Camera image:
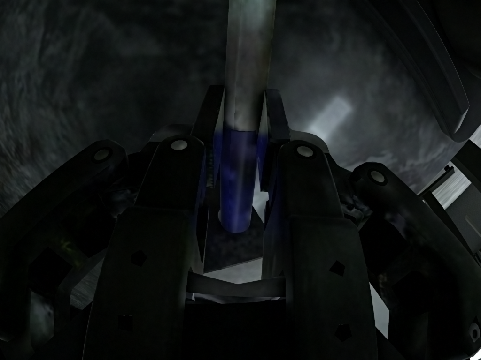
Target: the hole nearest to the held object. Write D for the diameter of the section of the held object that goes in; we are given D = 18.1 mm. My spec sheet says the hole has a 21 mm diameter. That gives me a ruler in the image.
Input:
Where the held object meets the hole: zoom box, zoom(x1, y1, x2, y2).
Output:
zoom(170, 70, 360, 260)
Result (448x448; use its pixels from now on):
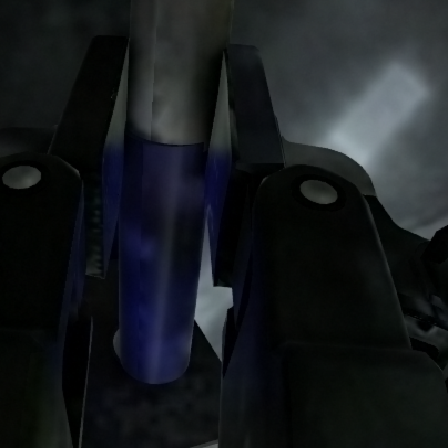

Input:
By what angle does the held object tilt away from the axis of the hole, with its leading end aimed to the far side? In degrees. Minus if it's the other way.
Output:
3

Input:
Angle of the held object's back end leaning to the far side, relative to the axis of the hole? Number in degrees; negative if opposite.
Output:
-3

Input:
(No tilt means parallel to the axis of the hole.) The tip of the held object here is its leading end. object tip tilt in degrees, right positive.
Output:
9

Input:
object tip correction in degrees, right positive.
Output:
-9

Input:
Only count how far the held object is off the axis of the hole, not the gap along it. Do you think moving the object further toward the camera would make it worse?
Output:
Yes

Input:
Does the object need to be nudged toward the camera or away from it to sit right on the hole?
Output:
Away from it
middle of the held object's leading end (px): x=154, y=357
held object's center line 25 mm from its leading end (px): x=156, y=284
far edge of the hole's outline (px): x=157, y=320
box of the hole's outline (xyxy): [113, 319, 187, 374]
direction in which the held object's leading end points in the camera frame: [-0.03, 0.78, 0.62]
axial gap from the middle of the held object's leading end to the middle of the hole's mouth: 7.3 mm
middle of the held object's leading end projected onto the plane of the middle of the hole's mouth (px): x=149, y=375
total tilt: 9°
